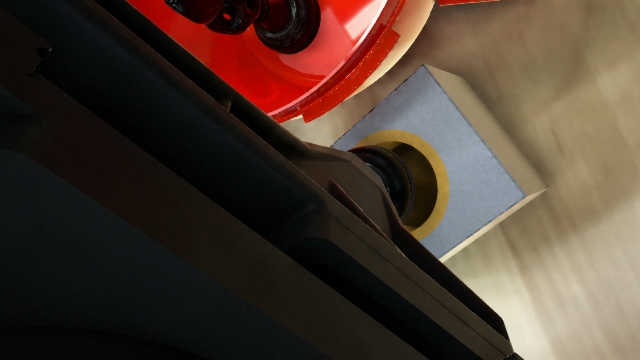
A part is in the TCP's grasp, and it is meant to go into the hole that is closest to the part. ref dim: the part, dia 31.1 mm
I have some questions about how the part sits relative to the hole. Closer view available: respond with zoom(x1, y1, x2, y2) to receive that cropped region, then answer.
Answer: zoom(260, 50, 480, 270)
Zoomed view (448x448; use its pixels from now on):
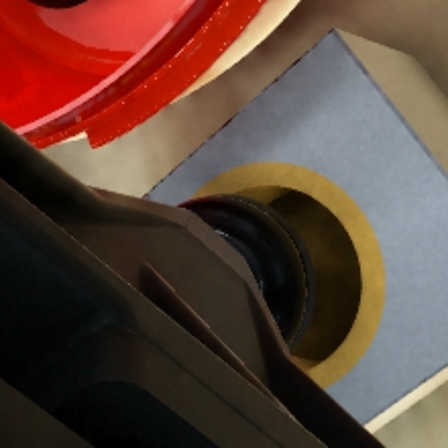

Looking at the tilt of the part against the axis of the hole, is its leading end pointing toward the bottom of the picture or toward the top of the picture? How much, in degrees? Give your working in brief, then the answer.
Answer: Leading end at (225, 287)
10 mm back along its center line: (205, 291)
If it were straight, that would be at (201, 291)
The difference has a component of 0.8 px toward the bottom of the picture
At about 6.26 px/mm, that's 0.8 / 6.26 = 0.1 mm
Its tail end leans asin(0.1 / 10) = 1° that way, so its leading end points toward the top of the picture
So: up, 1°

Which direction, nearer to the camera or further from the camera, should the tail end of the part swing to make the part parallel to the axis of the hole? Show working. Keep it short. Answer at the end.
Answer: If it were straight, the part would be seen about 23° from end-on
It's seen about 19° from end-on
Its tail end leans 23 - 19 = 4° nearer to the camera, so its leading end points further from the camera
So: further

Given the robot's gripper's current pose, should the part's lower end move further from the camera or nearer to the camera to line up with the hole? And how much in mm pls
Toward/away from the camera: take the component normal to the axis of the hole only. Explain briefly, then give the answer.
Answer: Leading end at (225, 287), hole at (268, 281)
Gap along the axis ≈ 2.1 mm
Pushed straight in, it lands at (230, 286)
Its miss has a component of 37.7 px further from the camera
Scale that way ≈ 5.56 px/mm
Offset = 37.7 / 5.56 = 6.8 mm
So: nearer, 6.8 mm

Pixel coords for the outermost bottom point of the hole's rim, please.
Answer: (283, 377)

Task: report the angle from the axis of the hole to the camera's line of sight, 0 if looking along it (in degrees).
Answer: 22°

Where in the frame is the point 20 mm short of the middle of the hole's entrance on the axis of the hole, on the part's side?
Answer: (220, 289)

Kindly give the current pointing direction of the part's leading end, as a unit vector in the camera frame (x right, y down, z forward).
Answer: [0.39, -0.05, 0.92]

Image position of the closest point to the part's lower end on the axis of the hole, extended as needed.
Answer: (263, 282)
